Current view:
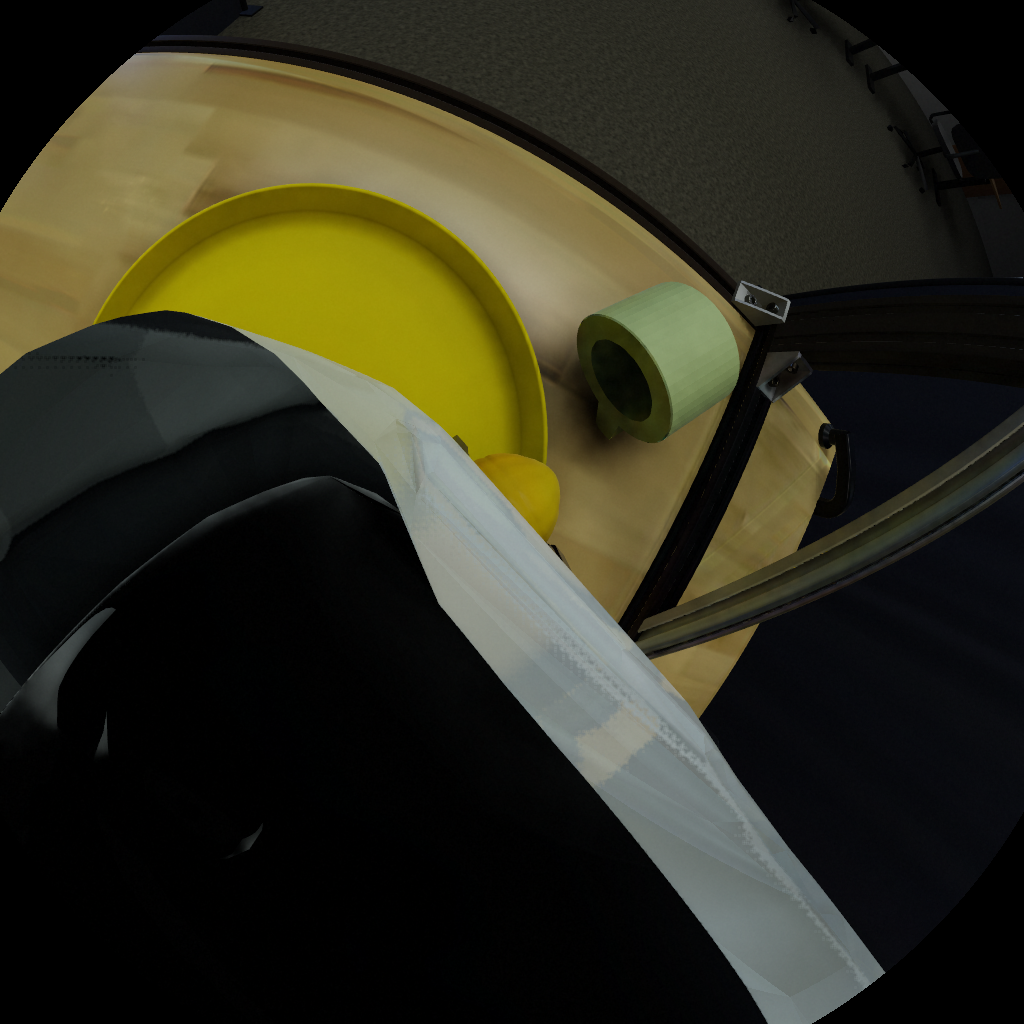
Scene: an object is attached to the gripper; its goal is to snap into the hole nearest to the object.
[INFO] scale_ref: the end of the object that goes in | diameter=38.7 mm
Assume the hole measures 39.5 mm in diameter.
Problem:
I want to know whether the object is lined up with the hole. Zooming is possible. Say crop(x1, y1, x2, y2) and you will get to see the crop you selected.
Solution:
crop(420, 220, 790, 590)
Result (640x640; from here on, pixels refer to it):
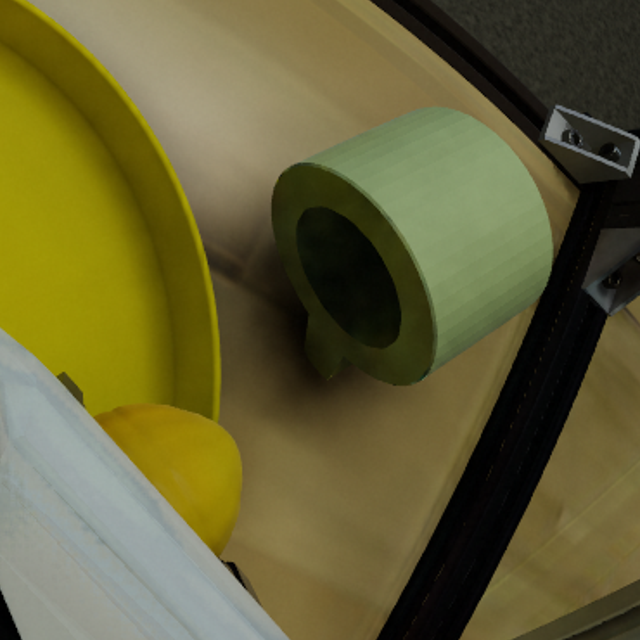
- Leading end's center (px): [230, 440]
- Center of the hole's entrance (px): [346, 278]
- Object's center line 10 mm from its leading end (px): [190, 466]
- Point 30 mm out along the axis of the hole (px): [248, 335]
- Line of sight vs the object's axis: 73°
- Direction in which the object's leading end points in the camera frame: [0.82, -0.55, 0.15]
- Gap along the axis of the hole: 51.4 mm
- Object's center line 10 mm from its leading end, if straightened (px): [189, 466]
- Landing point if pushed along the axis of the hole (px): [416, 322]

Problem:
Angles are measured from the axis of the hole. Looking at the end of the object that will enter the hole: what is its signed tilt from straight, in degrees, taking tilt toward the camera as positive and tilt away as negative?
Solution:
-3°

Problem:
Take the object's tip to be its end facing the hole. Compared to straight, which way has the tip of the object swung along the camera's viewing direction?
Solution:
Away from the camera

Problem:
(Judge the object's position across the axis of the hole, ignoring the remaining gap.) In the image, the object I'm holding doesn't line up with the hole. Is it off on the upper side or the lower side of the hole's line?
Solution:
lower

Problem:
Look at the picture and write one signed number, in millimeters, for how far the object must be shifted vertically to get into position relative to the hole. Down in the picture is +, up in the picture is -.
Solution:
-17.1 mm

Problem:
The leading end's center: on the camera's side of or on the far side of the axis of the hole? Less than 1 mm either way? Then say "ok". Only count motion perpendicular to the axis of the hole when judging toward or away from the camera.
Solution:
Camera's side

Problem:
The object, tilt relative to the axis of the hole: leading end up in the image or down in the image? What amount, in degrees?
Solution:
1° up
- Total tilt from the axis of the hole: 3°
